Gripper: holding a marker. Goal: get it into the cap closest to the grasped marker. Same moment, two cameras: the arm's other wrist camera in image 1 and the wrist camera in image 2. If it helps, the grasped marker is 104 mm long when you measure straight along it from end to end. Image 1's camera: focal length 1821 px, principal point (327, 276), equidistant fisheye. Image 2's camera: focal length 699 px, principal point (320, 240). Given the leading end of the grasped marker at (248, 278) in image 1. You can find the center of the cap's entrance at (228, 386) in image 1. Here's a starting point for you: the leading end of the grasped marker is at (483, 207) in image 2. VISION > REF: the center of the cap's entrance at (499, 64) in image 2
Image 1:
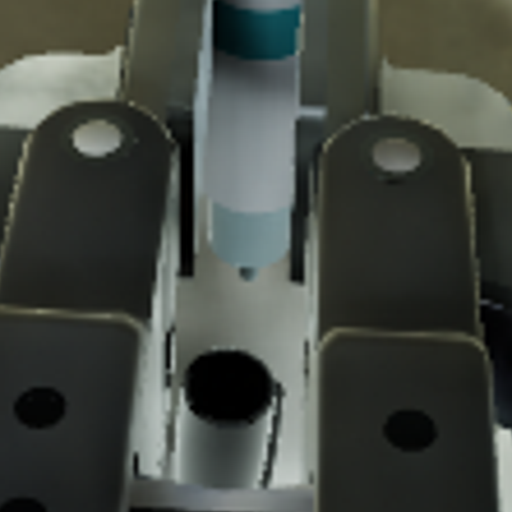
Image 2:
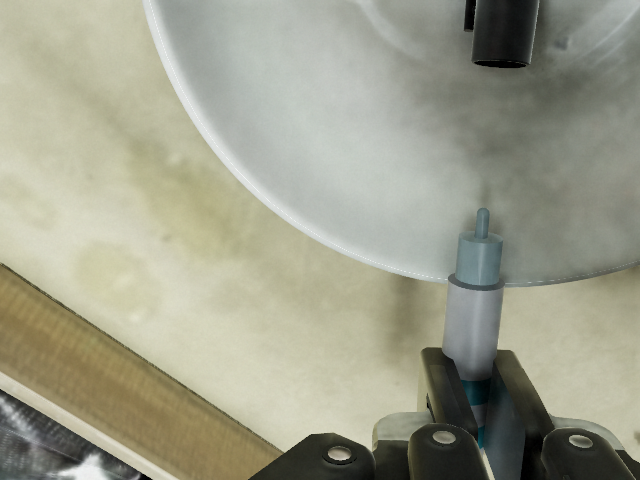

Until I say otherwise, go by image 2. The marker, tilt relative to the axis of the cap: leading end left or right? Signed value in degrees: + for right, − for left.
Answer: -1.0
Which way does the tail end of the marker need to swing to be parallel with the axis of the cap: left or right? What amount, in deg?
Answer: Left, 1.0°
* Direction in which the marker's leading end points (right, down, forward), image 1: [-0.06, 0.68, 0.73]
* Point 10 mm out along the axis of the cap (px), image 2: (494, 112)
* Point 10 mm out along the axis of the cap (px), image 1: (233, 346)
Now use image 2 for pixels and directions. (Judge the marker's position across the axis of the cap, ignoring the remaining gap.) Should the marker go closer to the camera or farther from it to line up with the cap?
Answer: Farther
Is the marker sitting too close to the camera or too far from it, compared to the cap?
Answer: Too close
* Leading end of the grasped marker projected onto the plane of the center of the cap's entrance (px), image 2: (500, 62)
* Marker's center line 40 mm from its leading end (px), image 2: (466, 376)
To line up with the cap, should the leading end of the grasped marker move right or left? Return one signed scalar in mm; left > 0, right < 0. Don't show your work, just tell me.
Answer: 0.2
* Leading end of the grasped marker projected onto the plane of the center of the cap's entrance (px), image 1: (231, 406)
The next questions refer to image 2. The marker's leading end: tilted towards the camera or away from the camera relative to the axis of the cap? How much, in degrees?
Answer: Towards, 9.9°
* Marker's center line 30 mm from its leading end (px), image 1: (256, 81)
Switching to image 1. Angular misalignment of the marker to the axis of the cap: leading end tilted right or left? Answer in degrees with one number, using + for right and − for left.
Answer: 3.6
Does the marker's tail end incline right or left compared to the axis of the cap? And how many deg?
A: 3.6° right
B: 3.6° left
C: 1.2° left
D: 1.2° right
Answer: B
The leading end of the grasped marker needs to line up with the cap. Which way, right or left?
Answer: Left
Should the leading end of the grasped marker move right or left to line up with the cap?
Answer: Left
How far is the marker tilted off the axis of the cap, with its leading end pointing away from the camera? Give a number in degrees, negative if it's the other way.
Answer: -9.3
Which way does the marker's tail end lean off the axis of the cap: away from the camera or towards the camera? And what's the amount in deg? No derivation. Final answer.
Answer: Away, 9.3°
